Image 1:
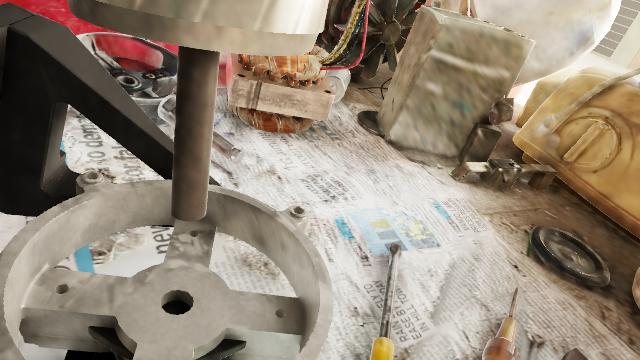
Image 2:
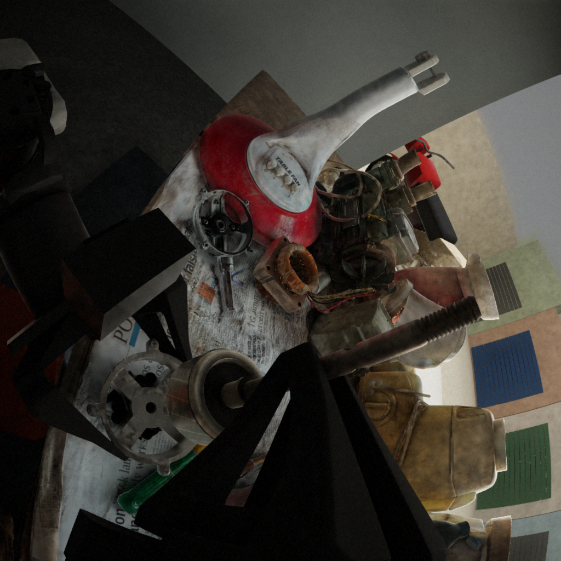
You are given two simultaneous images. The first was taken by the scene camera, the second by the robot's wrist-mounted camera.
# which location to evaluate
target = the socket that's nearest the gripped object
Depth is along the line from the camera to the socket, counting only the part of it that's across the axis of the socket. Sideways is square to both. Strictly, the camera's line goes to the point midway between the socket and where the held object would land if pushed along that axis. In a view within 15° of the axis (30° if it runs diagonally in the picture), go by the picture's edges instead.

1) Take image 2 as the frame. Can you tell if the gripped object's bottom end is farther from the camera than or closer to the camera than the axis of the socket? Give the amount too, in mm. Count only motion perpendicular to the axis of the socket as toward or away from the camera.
Closer, 0.3 mm

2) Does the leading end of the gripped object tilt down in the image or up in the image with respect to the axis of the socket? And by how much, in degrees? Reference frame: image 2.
Down, 8°

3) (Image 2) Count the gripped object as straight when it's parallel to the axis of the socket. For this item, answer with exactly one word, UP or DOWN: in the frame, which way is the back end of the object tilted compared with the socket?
UP

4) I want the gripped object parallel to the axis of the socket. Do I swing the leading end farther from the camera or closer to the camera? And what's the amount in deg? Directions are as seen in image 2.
Farther, 1°

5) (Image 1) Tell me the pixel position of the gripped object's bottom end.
(188, 212)

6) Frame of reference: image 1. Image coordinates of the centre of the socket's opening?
(177, 302)

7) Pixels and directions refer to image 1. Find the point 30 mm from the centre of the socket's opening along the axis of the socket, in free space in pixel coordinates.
(190, 214)

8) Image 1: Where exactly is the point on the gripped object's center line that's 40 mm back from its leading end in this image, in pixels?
(200, 31)

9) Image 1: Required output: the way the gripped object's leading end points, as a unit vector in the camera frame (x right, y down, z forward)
[-0.19, 0.89, 0.42]

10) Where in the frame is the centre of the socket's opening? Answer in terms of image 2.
(151, 407)

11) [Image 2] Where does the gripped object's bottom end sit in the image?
(168, 409)

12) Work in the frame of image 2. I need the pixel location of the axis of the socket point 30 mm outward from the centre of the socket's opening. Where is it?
(168, 410)

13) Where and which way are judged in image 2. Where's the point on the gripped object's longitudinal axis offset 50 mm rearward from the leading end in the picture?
(213, 400)

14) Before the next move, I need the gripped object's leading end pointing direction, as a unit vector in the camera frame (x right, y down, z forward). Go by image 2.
[-0.73, 0.43, 0.53]

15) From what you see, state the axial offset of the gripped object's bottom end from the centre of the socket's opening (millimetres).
30.5 mm

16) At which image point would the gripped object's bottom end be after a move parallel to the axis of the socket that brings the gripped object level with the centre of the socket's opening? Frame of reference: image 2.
(150, 407)

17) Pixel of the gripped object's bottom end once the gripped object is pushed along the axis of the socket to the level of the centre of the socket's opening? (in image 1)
(175, 301)

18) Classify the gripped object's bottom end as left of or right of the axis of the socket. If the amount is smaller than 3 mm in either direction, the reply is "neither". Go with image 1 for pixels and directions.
neither
